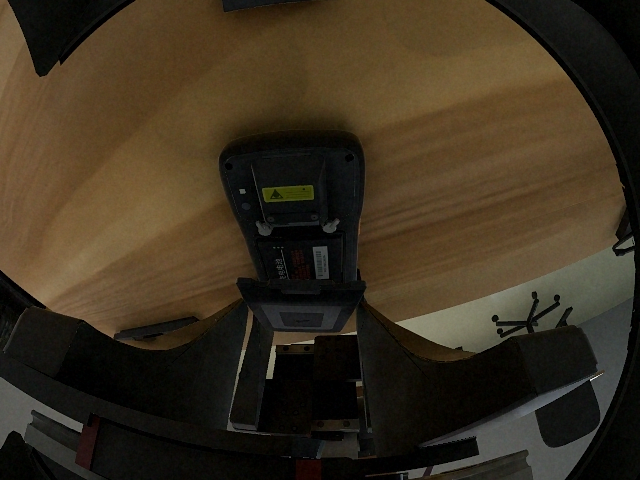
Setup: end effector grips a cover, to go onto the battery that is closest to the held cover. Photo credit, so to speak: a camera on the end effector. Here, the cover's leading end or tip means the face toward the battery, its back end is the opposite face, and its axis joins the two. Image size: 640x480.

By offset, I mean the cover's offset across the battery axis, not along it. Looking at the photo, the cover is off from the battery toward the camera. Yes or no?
Yes
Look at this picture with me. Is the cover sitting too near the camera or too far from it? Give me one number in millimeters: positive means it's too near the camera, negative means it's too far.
+9.7 mm
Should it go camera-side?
No.
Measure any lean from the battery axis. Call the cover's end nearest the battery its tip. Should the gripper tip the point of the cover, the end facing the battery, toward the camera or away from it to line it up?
Away from it
